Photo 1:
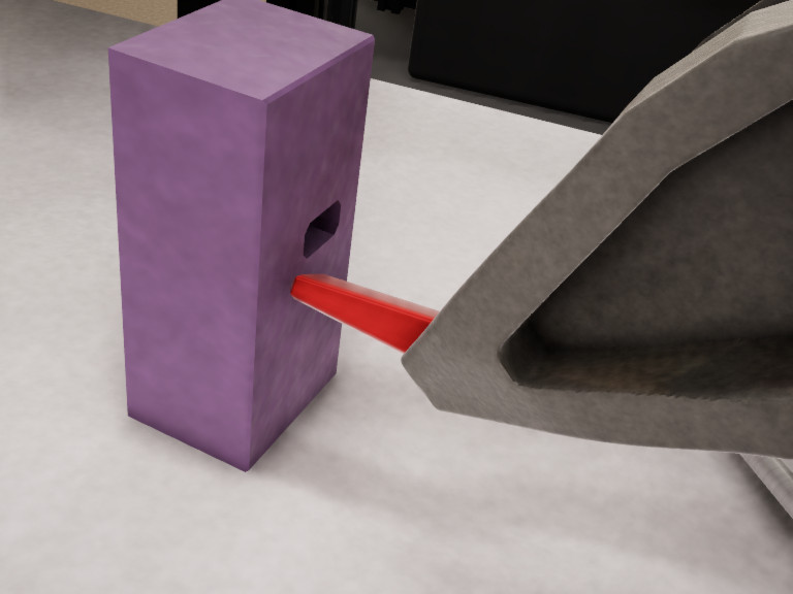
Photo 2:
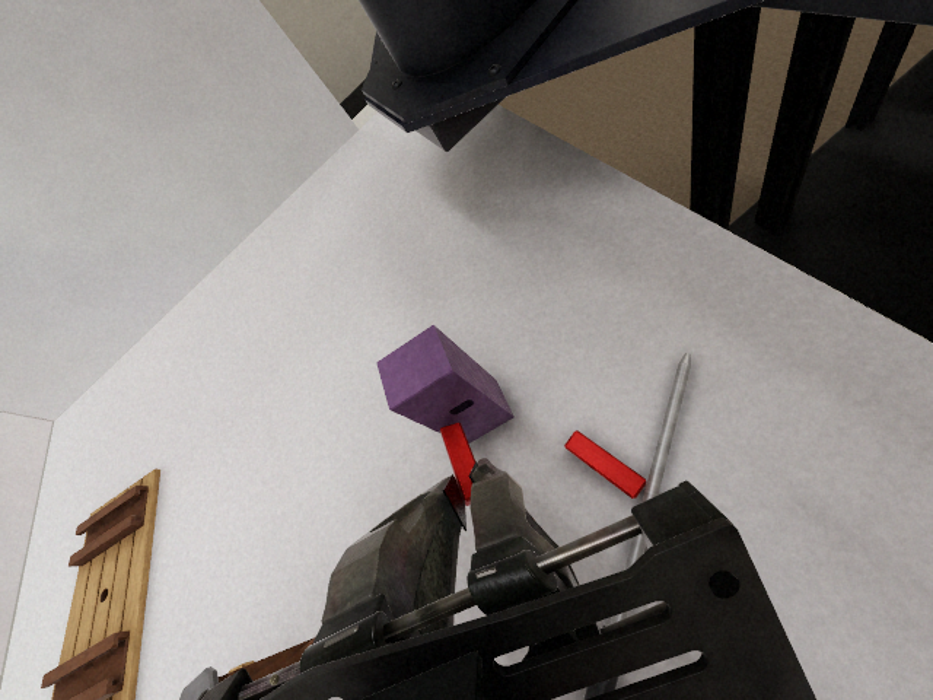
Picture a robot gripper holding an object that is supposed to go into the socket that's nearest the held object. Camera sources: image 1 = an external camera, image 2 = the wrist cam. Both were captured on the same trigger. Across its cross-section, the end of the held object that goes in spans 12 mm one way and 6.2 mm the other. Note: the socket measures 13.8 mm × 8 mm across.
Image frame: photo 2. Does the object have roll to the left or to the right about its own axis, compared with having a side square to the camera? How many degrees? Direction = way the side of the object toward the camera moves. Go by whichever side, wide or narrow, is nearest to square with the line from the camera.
Hard to tell from this view: probably between 3° right and 34° right. I'd look again from closer, or from another side.

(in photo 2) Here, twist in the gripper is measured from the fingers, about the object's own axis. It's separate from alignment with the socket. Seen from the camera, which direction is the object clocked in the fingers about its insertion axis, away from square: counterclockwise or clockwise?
clockwise

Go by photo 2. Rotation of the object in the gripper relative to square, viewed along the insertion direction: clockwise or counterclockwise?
Clockwise

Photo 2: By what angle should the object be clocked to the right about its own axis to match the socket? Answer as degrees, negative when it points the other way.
-29

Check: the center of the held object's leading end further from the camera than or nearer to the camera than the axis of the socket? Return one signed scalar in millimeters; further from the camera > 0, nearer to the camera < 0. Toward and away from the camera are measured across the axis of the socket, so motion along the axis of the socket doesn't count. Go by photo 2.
8.3

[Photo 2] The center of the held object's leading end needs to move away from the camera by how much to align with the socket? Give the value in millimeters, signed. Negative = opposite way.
-8.3

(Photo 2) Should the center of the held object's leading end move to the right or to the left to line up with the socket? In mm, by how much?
right, 9.5 mm

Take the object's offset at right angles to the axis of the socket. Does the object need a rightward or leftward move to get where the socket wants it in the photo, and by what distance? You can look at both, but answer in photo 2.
Rightward, 9.5 mm
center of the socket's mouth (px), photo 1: (322, 229)
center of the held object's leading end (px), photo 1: (302, 283)
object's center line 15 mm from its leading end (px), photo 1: (374, 313)
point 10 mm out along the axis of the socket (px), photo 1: (368, 246)
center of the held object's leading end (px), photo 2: (449, 425)
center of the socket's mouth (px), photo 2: (461, 407)
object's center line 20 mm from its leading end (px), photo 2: (461, 459)
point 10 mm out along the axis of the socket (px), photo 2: (468, 423)
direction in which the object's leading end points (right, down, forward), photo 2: [-0.33, -0.76, 0.56]
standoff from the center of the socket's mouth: 3.1 mm
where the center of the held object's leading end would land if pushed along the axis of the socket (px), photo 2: (447, 420)
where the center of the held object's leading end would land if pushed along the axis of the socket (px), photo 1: (288, 277)
